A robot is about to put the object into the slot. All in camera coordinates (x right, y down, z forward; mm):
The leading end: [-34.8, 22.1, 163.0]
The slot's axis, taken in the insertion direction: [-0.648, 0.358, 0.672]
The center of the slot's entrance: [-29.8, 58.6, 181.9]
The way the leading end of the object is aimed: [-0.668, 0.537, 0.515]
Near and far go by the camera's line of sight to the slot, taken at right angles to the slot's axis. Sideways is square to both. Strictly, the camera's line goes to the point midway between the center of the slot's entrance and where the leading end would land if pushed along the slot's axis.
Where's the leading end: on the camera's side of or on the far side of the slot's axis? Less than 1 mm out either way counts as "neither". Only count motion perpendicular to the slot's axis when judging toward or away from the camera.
Camera's side
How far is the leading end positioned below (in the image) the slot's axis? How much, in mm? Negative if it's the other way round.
-32.6
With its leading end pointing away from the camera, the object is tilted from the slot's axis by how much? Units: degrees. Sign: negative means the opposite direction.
-9
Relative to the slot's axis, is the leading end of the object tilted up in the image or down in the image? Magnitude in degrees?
Down, 11°
